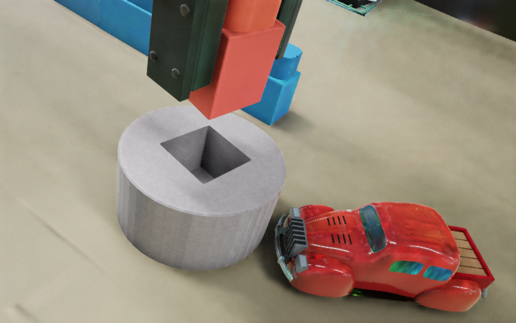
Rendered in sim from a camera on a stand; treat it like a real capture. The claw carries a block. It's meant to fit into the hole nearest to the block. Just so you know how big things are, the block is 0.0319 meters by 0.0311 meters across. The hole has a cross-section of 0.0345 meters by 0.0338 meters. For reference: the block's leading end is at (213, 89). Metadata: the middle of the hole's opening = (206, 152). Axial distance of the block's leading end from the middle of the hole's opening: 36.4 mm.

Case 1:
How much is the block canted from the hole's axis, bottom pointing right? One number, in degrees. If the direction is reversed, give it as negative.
-2
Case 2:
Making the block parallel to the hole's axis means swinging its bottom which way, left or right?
Right
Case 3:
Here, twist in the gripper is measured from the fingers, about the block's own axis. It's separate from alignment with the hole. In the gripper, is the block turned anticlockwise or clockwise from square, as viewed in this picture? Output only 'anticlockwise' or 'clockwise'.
clockwise
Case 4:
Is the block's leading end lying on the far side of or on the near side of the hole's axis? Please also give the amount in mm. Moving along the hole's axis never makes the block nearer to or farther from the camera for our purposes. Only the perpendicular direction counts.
Far side, 0.3 mm
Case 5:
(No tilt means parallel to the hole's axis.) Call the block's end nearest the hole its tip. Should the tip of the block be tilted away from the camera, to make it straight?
No
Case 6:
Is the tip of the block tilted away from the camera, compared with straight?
Yes
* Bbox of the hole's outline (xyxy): [159, 125, 252, 184]
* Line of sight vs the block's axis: 55°
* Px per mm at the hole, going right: 2.0
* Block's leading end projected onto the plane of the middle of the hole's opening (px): (201, 150)
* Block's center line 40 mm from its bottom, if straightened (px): (231, 2)
